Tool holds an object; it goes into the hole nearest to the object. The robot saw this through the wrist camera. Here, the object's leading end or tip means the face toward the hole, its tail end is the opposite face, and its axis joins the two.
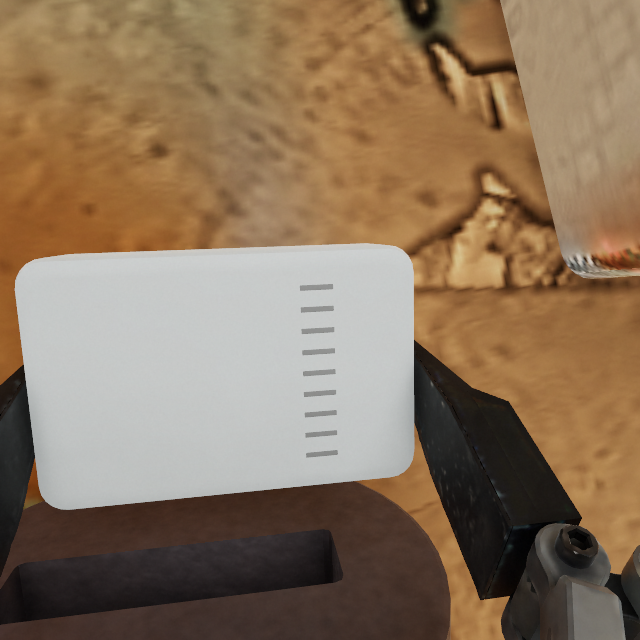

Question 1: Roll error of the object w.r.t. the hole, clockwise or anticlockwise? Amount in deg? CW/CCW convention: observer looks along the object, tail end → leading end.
anticlockwise, 1°
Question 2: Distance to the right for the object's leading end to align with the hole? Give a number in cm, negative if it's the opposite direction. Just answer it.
-1.64
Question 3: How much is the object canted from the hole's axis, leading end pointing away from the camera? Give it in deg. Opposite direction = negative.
0
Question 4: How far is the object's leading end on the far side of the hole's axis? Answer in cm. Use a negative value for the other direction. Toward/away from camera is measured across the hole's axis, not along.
-0.70
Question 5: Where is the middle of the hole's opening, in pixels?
(174, 572)
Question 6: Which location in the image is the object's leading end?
(236, 475)
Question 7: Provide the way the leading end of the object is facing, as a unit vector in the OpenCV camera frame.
[0.03, 0.99, 0.16]
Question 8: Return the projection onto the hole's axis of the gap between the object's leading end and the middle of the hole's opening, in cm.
2.61 cm
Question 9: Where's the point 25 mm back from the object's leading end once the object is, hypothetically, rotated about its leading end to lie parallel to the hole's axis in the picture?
(229, 370)
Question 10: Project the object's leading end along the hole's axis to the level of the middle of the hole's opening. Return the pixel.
(244, 576)
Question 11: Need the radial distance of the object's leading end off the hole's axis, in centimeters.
1.78 cm
